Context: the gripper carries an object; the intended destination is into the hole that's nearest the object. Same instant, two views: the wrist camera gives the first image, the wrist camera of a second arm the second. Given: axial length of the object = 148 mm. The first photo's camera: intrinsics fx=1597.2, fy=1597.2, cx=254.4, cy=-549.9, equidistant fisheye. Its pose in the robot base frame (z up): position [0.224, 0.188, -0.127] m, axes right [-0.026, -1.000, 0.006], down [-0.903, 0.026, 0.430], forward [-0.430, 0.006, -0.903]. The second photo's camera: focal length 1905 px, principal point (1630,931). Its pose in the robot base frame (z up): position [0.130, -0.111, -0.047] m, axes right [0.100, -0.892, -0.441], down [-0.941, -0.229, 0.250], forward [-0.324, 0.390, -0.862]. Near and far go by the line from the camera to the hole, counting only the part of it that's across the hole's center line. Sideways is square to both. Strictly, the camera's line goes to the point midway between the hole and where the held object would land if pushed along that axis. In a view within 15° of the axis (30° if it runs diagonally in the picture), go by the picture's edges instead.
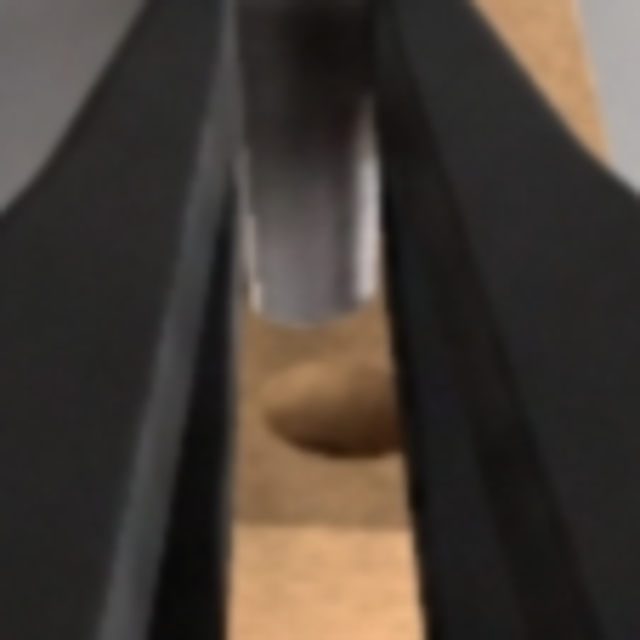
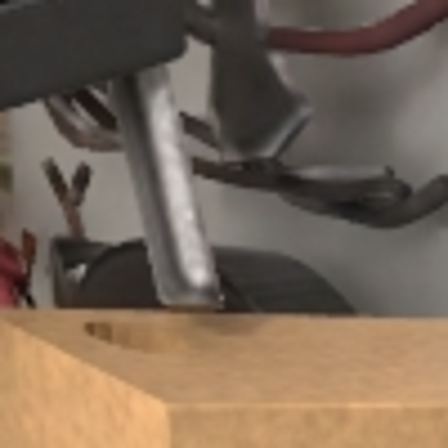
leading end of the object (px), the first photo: (309,306)
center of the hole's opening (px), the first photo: (344,410)
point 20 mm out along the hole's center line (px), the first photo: (397,281)
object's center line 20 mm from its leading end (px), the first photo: (305,184)
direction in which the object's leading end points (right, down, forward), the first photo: [0.04, 0.86, 0.51]
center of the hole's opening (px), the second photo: (135,337)
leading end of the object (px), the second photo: (193,312)
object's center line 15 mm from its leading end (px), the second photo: (166,195)
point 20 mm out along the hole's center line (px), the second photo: (129,181)
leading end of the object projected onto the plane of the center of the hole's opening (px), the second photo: (194,331)
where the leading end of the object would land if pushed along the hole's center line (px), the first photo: (303,322)

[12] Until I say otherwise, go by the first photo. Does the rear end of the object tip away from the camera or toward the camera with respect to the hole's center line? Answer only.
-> toward

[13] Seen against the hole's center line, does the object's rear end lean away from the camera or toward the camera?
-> toward

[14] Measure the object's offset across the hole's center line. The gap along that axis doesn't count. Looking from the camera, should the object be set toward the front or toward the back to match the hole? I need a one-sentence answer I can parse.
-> It should be set toward the front.

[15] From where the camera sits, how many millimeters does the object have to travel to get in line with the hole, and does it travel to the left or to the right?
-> 5.9 mm, to the right

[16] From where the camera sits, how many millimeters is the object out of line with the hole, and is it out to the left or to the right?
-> 5.9 mm, to the left

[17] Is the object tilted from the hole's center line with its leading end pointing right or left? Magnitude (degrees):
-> 9° right

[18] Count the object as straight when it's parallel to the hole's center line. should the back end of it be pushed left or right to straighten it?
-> right

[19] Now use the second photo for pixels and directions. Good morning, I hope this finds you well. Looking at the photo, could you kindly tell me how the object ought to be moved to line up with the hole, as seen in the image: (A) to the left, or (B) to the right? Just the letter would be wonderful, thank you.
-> A

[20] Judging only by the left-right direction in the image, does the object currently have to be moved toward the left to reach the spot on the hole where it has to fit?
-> Yes

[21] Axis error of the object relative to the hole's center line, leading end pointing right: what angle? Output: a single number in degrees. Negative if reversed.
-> +10
